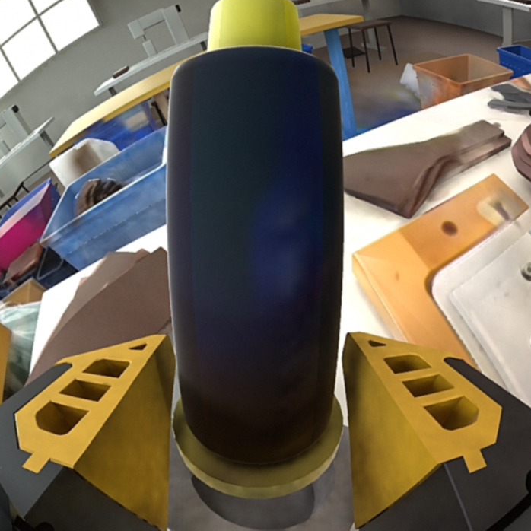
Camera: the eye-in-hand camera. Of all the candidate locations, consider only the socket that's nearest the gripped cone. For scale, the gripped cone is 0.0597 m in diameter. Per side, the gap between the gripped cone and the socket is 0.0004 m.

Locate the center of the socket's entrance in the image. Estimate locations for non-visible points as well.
(264, 465)

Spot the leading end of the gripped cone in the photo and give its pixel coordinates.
(257, 427)

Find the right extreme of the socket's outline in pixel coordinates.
(334, 480)

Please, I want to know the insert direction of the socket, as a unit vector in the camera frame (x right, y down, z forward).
[-0.16, 0.94, 0.30]

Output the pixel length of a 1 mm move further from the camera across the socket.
1.9

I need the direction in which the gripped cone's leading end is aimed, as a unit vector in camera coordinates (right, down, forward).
[0.00, 0.95, 0.30]

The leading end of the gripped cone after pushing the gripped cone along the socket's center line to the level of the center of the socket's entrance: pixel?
(249, 456)

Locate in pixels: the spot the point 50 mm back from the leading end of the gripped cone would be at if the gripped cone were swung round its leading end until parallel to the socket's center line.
(286, 319)

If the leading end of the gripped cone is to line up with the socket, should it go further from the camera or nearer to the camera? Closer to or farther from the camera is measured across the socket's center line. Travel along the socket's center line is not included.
Nearer

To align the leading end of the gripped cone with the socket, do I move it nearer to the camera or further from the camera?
Nearer

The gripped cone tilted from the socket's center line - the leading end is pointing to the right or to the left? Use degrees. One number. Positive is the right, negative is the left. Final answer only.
9

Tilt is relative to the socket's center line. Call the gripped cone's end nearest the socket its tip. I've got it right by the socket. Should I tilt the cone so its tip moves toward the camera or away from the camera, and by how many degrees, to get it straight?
Tip toward the camera, 3°

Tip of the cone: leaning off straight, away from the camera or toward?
Away
